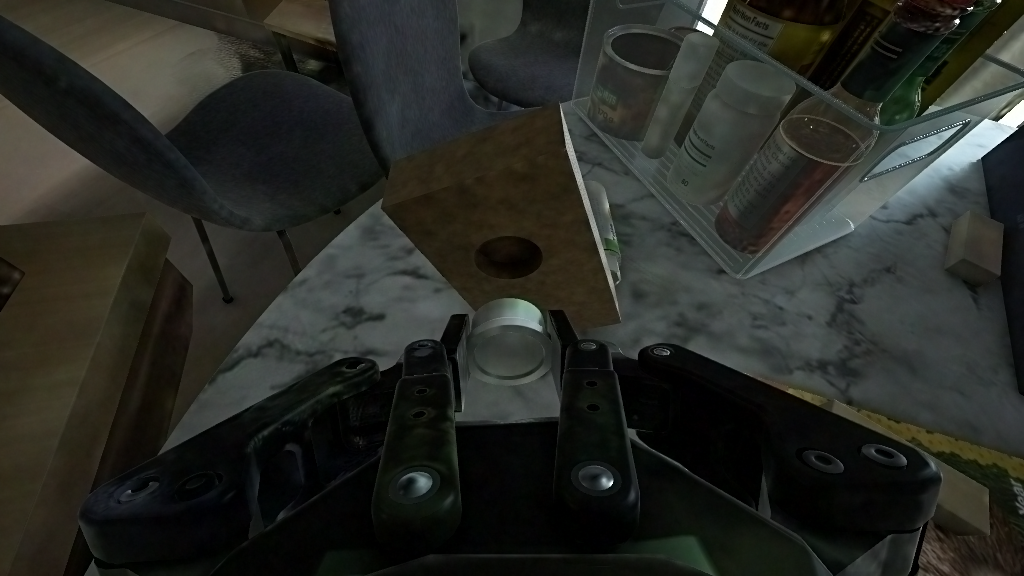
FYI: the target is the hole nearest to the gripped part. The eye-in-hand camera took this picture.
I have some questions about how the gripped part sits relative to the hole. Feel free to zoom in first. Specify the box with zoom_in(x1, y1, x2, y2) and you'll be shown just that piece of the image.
zoom_in(400, 200, 620, 420)
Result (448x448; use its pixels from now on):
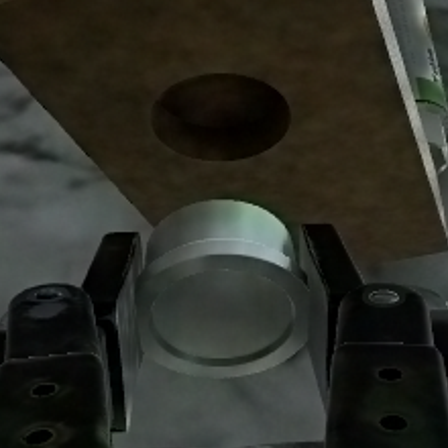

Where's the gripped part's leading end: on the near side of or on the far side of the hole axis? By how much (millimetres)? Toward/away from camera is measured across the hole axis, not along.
far side, 0.1 mm

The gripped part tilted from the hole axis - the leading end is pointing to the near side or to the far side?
far side
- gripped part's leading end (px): (219, 254)
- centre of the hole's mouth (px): (220, 120)
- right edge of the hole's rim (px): (290, 119)
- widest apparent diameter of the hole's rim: 141 px
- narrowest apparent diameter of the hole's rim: 87 px
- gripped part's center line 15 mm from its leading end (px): (222, 313)
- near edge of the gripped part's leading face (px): (218, 198)
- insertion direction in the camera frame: [-0.01, -0.83, 0.56]
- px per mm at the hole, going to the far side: 2.8
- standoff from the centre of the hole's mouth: 33.2 mm
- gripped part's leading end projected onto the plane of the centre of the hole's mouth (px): (218, 120)
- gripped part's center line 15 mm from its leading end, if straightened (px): (220, 325)
